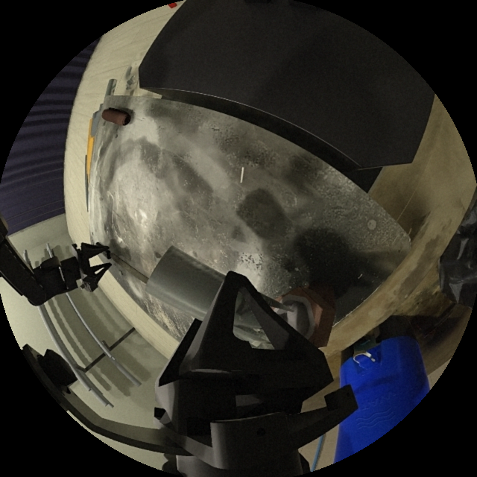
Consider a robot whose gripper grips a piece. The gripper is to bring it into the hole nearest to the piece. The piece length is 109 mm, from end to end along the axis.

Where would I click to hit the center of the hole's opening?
(290,321)
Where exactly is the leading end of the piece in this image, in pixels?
(280,326)
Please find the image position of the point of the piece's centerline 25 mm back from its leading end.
(257,317)
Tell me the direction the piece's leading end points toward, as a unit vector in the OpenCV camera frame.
[0.84, 0.50, 0.21]
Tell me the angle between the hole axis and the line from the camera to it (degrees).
39°
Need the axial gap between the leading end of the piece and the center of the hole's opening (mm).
11.9 mm
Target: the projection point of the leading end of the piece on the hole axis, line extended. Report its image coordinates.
(281,321)
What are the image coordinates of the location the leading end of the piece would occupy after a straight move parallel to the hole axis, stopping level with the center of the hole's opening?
(289,326)
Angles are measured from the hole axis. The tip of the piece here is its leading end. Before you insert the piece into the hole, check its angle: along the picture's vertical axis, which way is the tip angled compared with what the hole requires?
Down
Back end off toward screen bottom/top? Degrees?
Toward screen top, 12°
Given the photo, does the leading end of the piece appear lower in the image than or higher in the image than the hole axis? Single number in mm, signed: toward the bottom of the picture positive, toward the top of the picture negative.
+4.4
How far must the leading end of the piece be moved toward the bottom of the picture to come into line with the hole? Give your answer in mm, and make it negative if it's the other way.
-4.4
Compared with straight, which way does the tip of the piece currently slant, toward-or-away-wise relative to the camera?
Toward the camera
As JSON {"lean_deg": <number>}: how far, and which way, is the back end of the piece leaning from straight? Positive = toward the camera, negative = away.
{"lean_deg": -8}
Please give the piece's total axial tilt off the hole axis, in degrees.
15°
